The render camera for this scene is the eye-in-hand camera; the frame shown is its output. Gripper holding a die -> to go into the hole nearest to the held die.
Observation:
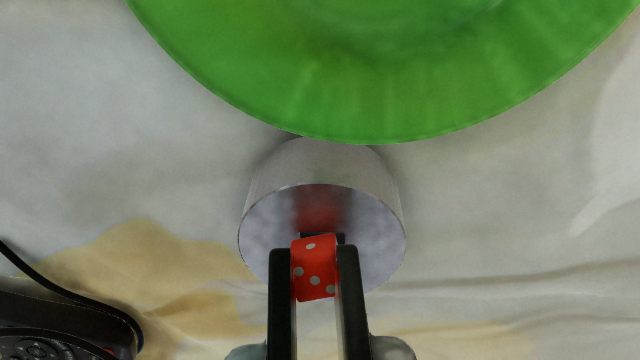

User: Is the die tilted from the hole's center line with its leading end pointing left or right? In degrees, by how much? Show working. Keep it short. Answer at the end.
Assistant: Leading end at (318,254)
10 mm back along its center line: (316,270)
If it were straight, that would be at (316,277)
The difference has a component of 0.9 px left
At about 3.12 px/mm, that's 0.9 / 3.12 = 0.3 mm
Its rear end leans asin(0.3 / 10) = 2° that way, so its leading end points right
=> right, 2°

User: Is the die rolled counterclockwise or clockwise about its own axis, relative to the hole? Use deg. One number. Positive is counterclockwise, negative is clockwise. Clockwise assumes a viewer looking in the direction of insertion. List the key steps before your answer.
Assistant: Across its leading end, its midline runs from (296,258) to (340,250)
Matched to the hole, that would run from (295,253) to (340,254)
So it's rolled about 14° counterclockwise
=> 14

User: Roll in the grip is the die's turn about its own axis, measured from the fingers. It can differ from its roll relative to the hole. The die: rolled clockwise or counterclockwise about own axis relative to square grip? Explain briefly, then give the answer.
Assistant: Across its leading end, its midline runs from (296,258) to (340,250)
Square in the fingers, that would run from (295,254) to (340,254)
So it's rolled about 13° counterclockwise
=> counterclockwise

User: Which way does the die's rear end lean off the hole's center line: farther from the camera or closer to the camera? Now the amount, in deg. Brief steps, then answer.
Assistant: Leading end at (318,254)
10 mm back along its center line: (316,270)
If it were straight, that would be at (316,277)
The difference has a component of 5.8 px closer to the camera
At about 2.07 px/mm, that's 5.8 / 2.07 = 2.8 mm
Its rear end leans asin(2.8 / 10) = 16° that way, so its leading end points farther from the camera
=> closer, 16°
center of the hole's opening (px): (321,249)
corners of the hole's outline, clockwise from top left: (296,231), (345,232), (344,265), (298,264)
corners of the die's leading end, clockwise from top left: (290,239), (334,230), (345,269), (302,277)
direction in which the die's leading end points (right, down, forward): [0.06, -0.35, 0.93]
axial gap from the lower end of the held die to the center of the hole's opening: 2.3 mm
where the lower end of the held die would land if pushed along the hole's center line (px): (318,249)
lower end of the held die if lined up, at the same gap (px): (321,254)
